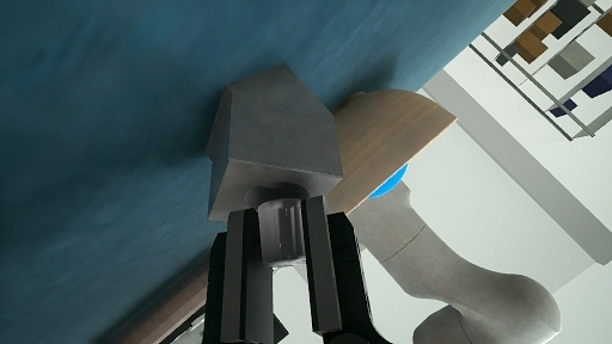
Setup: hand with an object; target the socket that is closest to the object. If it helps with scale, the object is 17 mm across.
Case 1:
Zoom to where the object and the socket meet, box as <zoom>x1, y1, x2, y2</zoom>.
<zoom>210, 160, 350, 300</zoom>
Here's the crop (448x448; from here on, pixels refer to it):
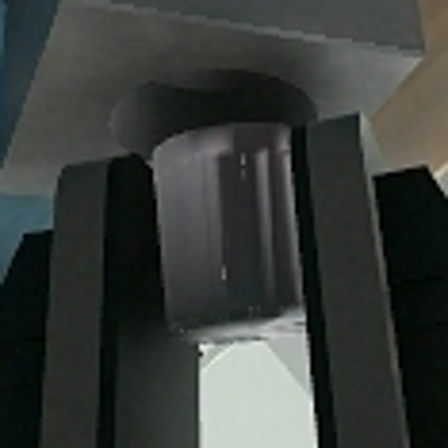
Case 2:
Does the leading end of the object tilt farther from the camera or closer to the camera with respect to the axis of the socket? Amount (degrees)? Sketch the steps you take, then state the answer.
If it were straight, the object would be seen about 62° from end-on
It's seen about 72° from end-on
Its back end leans 72 - 62 = 10° farther from the camera, so its leading end points closer to the camera
=> closer, 10°
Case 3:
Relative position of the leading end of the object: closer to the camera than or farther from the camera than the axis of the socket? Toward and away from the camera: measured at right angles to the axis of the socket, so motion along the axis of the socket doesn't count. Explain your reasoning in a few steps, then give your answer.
Leading end at [236, 151], socket at [214, 123]
Gap along the axis ≈ 5.2 mm
Pushed straight in, it lands at [234, 107]
Its miss has a component of 15.6 px closer to the camera
Scale that way ≈ 4.67 px/mm
Offset = 15.6 / 4.67 = 3.3 mm
=> closer
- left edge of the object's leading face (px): [152, 158]
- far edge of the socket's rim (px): [216, 170]
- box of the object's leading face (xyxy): [152, 122, 318, 176]
